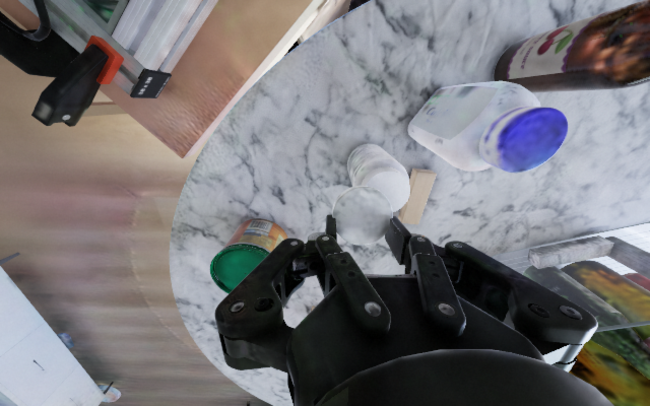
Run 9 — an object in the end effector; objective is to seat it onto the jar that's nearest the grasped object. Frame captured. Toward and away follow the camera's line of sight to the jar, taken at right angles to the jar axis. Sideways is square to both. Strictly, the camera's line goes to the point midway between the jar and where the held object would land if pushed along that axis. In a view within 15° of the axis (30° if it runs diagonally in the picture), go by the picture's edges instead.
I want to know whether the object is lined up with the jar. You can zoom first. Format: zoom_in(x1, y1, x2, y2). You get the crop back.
zoom_in(250, 130, 440, 320)
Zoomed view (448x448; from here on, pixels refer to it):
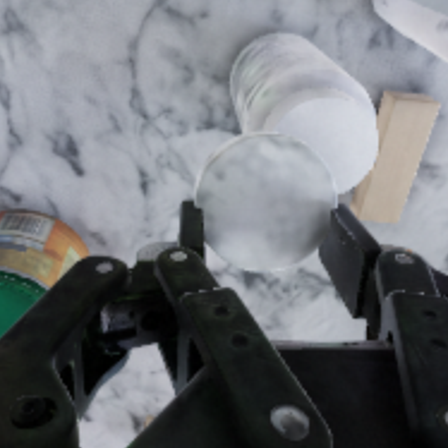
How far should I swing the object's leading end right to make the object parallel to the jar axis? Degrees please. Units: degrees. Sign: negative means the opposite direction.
9.2
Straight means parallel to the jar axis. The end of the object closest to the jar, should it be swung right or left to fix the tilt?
It should be swung right.
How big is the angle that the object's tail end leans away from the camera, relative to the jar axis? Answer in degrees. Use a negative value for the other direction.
-16.1
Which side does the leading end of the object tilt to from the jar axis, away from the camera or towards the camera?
away
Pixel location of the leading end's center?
x=259, y=196
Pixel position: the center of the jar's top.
x=322, y=150
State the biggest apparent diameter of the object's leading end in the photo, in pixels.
134
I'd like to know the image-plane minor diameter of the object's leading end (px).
126
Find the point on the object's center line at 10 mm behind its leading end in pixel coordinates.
x=264, y=202
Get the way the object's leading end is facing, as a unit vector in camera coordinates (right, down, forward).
[-0.01, -0.13, 0.99]
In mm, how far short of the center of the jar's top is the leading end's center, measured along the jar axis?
13.8 mm
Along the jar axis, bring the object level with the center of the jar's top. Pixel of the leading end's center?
x=254, y=179
